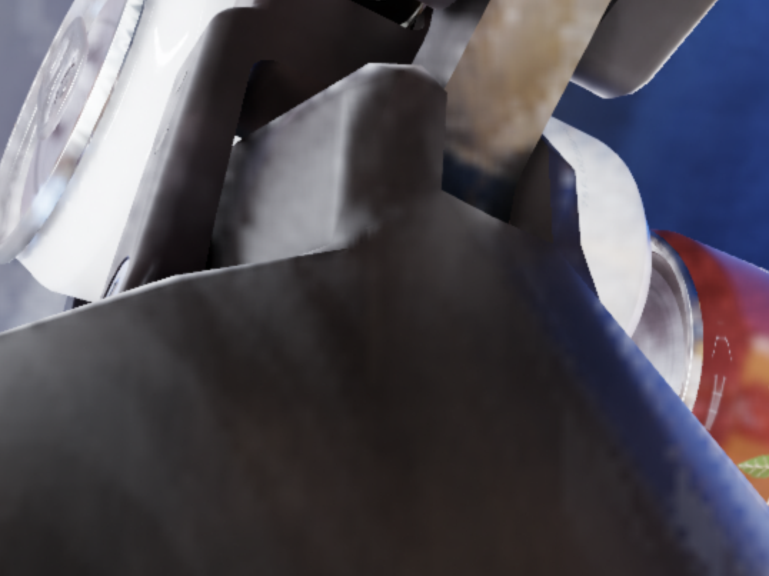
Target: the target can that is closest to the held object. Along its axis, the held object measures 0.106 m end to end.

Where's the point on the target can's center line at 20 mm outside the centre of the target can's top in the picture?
[506, 329]
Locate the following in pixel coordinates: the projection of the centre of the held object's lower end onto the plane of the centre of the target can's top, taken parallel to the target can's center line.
[576, 284]
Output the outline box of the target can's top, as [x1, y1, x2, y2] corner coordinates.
[505, 223, 692, 504]
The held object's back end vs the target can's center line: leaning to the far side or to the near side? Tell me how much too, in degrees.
4° to the near side
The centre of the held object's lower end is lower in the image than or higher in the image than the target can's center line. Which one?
higher
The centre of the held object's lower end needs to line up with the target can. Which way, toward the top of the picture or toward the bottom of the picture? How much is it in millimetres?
13 mm down
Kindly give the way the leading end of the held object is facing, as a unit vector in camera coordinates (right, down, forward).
[0.79, 0.39, 0.47]
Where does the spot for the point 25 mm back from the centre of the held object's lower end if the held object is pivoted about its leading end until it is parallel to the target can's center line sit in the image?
[468, 244]
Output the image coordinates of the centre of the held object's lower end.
[567, 280]
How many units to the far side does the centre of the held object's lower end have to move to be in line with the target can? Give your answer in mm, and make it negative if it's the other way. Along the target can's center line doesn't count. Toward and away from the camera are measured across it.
-10
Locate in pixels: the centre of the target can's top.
[588, 356]
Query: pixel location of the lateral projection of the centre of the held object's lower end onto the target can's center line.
[579, 353]
